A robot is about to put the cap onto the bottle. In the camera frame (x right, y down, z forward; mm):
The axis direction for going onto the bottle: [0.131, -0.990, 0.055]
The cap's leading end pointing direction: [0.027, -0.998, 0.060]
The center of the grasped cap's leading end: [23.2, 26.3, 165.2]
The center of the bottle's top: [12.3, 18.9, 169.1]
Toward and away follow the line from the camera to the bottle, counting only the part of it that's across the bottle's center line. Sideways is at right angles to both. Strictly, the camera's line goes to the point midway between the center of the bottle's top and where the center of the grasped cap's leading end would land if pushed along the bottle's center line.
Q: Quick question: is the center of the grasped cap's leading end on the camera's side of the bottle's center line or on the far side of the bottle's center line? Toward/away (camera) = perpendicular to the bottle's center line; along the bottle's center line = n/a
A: camera's side
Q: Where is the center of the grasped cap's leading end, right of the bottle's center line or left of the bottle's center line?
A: right
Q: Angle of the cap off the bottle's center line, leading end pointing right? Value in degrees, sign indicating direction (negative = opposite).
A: -6.0
